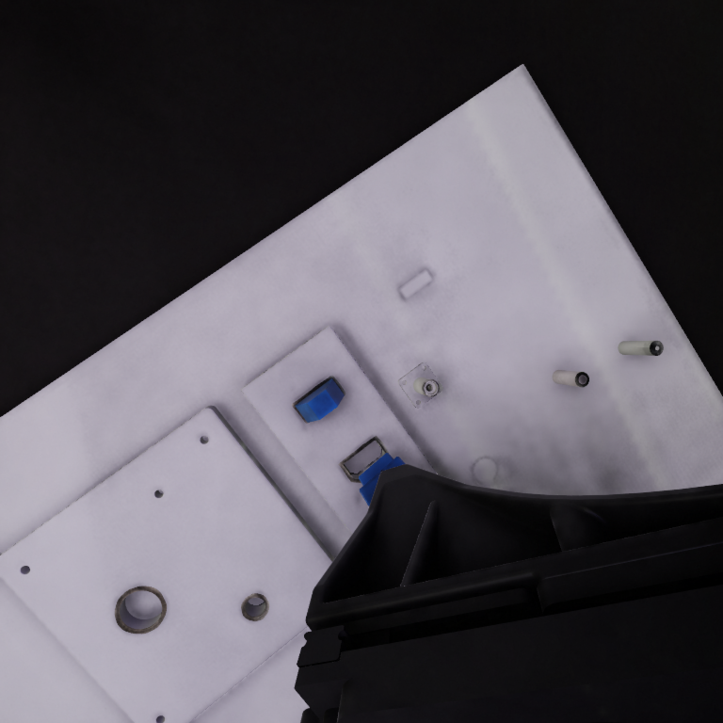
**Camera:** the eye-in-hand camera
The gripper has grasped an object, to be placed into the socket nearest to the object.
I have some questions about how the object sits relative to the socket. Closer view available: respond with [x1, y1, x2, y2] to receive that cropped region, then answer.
[320, 410, 430, 520]
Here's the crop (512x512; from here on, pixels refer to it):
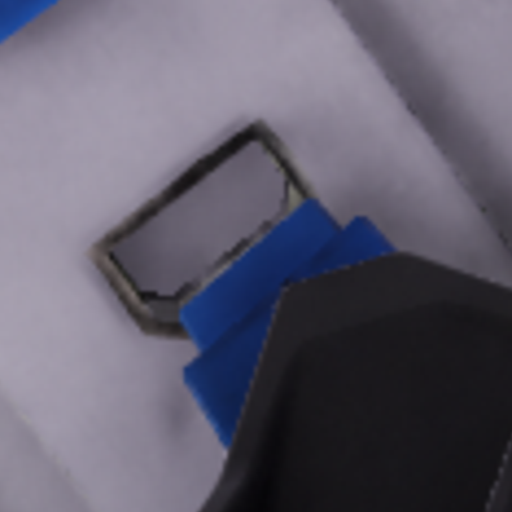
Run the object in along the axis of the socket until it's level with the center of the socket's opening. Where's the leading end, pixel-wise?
(233, 233)
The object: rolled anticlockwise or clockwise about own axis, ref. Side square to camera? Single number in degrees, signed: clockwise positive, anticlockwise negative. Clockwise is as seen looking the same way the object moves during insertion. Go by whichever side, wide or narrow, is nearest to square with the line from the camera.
-3.6
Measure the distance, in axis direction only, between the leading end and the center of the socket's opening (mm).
17.7
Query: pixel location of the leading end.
(268, 281)
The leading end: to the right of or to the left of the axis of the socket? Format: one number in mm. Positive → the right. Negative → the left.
1.9
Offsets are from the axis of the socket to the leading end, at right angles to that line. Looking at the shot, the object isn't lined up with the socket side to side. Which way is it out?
Right
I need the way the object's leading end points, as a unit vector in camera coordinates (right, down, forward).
[-0.30, -0.22, 0.93]
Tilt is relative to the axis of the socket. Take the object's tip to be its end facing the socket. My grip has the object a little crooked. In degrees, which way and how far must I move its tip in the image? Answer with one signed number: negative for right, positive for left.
-7.7°
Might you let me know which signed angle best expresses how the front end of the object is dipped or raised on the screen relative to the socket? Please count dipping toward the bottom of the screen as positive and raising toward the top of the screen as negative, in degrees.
-10.6°
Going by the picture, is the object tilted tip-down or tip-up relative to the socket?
tip-up
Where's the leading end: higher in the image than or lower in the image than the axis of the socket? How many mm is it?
0.4 mm higher
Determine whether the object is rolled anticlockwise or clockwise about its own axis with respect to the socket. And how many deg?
3.7° anticlockwise
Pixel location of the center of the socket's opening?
(214, 238)
